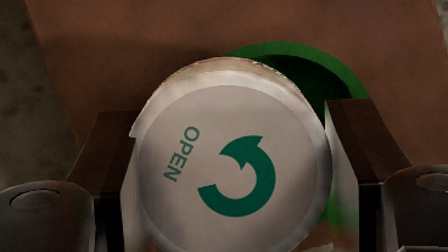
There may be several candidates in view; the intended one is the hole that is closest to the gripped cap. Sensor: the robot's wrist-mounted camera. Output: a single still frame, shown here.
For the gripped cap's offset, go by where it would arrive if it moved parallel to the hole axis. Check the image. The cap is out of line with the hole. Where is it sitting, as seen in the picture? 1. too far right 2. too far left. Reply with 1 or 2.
2
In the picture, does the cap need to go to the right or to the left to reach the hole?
It needs to go to the right.
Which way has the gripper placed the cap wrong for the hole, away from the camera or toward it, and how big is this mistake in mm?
Toward the camera, 2 mm.
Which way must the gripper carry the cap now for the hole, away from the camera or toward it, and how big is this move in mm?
Away from the camera, 2 mm.
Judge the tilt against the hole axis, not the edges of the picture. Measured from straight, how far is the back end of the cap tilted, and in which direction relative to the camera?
7°, toward the camera
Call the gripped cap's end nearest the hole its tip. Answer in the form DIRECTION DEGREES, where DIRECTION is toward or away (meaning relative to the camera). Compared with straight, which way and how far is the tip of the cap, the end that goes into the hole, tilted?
away 7
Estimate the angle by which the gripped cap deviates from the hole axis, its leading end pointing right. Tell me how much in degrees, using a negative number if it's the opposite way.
0
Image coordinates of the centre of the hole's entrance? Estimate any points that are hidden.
(275, 140)
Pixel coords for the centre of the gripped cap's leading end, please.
(227, 145)
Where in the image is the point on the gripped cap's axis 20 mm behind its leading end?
(225, 169)
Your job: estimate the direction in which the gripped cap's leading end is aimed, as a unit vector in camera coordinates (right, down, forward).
[0.04, -0.17, 0.98]
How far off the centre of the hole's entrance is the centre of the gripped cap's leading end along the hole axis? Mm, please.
10 mm
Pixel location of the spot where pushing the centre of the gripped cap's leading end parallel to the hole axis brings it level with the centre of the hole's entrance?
(228, 130)
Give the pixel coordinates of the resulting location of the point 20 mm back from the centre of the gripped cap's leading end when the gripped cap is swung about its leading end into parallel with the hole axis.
(225, 184)
